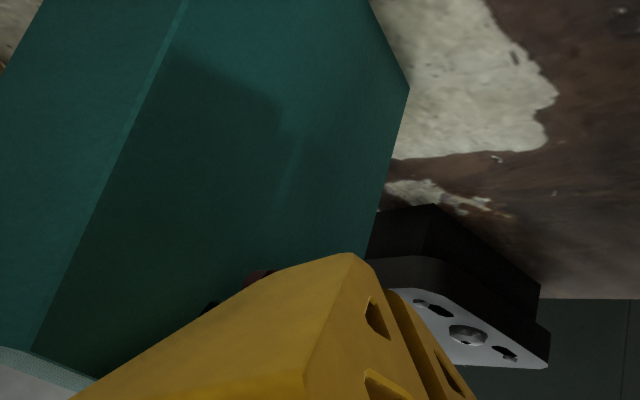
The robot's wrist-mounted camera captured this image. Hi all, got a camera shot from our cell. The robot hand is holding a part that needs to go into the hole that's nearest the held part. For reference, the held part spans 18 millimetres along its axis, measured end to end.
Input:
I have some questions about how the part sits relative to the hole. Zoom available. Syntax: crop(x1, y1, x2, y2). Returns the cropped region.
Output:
crop(110, 150, 350, 390)
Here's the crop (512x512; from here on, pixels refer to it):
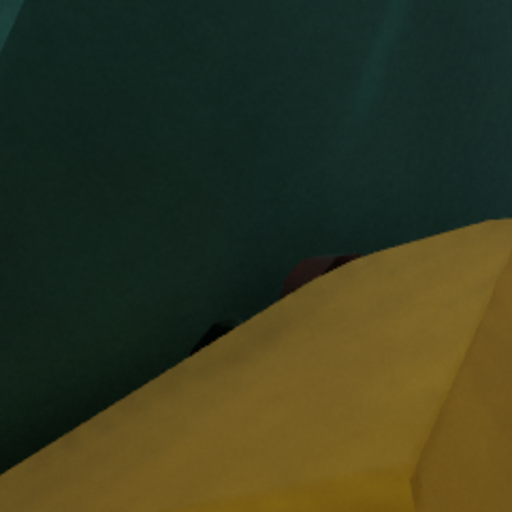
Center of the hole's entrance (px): (224, 392)
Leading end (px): (319, 318)
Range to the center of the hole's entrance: 10.1 cm
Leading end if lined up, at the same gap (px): (296, 406)
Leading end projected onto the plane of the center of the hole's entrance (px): (247, 307)
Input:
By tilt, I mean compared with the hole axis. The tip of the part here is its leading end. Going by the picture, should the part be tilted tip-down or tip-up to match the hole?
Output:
tip-up
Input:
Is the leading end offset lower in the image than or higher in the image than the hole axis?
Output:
Higher
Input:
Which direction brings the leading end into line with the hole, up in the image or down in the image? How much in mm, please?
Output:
Down, 5.9 mm
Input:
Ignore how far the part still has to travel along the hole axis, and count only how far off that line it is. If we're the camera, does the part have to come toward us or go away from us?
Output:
toward us
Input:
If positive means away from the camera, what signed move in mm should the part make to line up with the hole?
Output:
-0.8 mm
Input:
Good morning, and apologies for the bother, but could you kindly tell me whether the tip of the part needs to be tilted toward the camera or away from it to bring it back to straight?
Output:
Toward
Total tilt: 12°
